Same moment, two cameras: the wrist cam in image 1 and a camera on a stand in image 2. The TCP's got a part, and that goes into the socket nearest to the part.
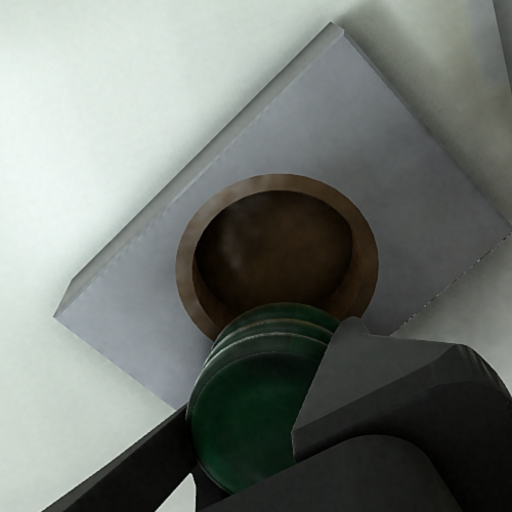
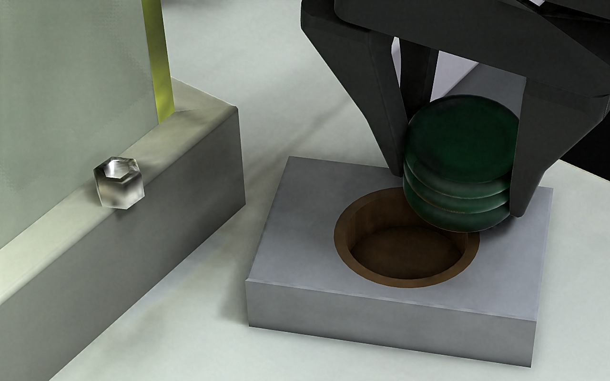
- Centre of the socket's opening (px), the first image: (278, 272)
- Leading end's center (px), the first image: (288, 376)
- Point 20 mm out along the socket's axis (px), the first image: (285, 316)
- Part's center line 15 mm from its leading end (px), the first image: (282, 411)
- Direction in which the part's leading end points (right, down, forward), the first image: [0.05, -0.34, 0.94]
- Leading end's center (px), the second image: (461, 186)
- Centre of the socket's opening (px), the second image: (406, 235)
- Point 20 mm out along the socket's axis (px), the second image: (408, 184)
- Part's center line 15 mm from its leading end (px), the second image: (465, 154)
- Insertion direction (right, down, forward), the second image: [0.03, 0.74, 0.67]
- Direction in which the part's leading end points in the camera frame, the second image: [0.02, 0.62, 0.79]
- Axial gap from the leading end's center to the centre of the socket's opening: 7 mm
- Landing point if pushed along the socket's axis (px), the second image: (459, 204)
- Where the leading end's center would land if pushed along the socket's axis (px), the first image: (285, 359)
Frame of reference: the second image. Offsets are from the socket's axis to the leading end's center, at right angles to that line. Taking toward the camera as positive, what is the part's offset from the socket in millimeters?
-15 mm
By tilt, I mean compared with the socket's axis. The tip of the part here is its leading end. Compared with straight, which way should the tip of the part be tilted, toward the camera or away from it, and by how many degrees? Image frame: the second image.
Toward the camera, 10°
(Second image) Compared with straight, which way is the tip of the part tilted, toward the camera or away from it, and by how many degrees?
Away from the camera, 10°
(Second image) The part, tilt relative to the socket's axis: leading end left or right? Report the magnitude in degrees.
2° left
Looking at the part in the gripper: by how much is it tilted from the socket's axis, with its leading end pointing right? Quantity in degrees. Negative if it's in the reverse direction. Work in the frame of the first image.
+8
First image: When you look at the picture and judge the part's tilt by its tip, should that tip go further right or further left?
The tip should go further left.
